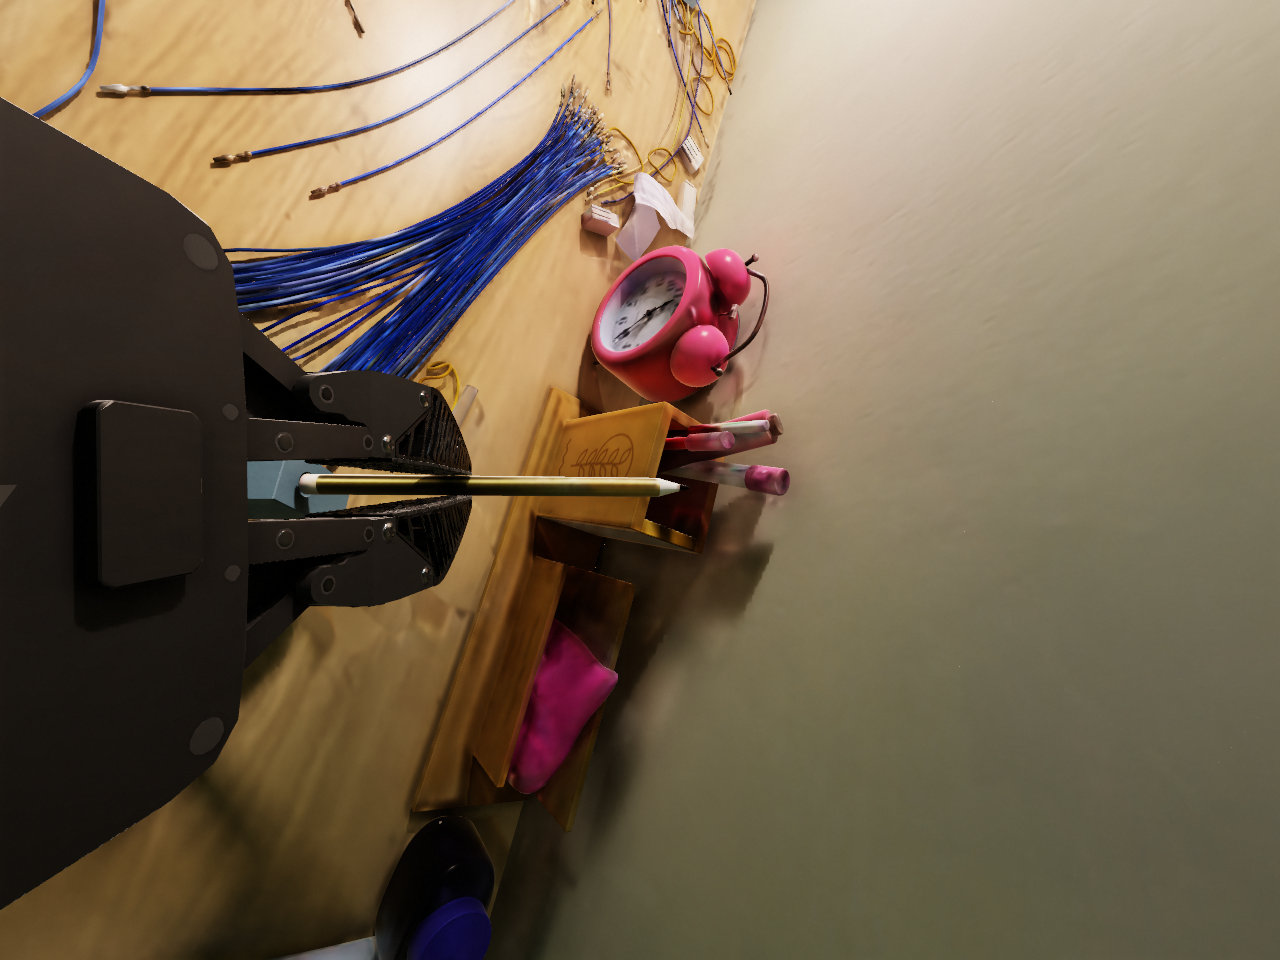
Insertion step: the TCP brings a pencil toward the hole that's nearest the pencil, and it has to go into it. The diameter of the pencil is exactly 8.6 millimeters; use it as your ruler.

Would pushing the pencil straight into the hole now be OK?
No. Move the pencil 5.2 mm to the far side. Then push it straight in.

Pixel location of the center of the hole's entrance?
(306, 484)

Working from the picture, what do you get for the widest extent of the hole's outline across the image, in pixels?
25 px

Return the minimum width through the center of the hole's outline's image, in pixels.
16 px

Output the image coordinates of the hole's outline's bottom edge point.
(306, 497)

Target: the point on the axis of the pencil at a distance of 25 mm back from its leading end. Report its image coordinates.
(367, 484)

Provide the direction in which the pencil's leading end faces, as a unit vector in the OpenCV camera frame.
[-0.99, -0.01, -0.12]

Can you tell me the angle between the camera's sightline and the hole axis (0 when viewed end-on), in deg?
59.0°

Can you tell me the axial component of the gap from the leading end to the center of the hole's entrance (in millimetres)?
2.0 mm

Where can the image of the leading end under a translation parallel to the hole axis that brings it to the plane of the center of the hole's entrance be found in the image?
(298, 484)
